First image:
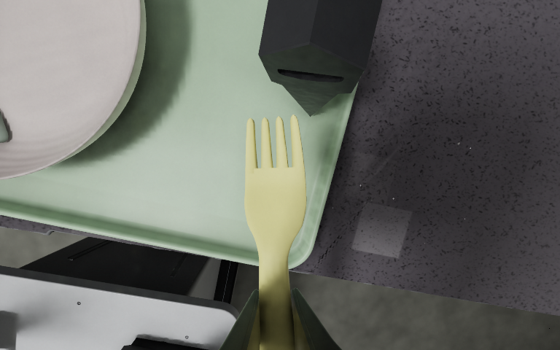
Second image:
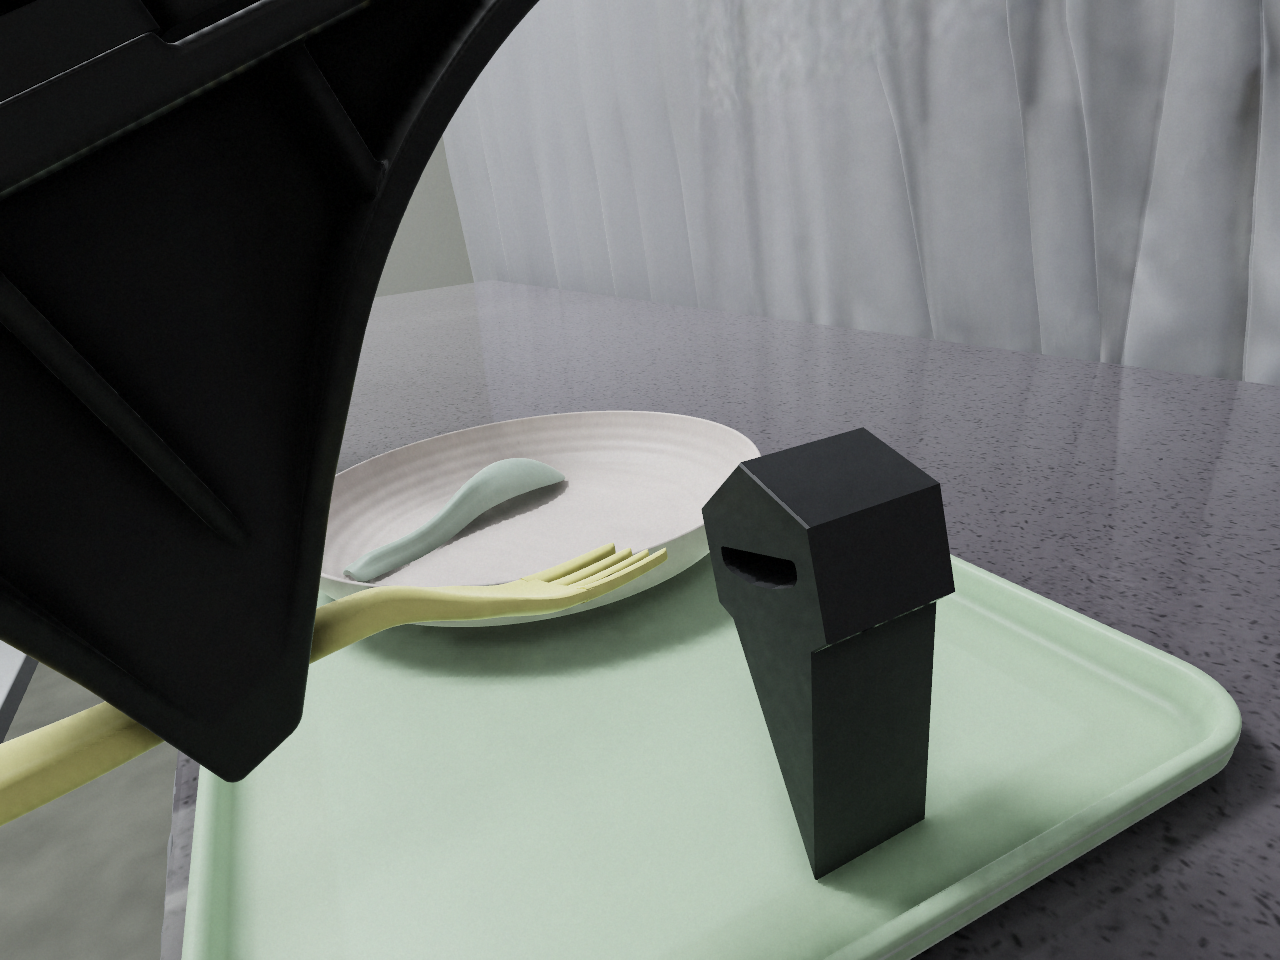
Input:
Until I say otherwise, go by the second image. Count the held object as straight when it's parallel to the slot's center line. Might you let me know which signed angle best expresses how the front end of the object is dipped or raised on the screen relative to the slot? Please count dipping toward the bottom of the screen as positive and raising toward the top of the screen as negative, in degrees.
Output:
-7°

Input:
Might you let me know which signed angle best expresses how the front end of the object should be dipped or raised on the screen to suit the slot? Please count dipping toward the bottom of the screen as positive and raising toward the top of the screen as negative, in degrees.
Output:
+7°

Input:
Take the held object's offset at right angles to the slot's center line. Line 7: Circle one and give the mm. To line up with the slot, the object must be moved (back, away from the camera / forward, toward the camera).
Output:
Forward, toward the camera, 7.8 mm

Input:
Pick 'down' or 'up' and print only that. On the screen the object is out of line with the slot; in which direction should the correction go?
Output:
down

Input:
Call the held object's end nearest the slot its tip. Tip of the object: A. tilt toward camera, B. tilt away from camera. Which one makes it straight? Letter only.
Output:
A

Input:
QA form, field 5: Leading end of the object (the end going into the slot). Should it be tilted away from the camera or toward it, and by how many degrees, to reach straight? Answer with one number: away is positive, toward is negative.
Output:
-12°

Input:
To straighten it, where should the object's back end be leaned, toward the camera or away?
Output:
It should be leaned away from the camera.
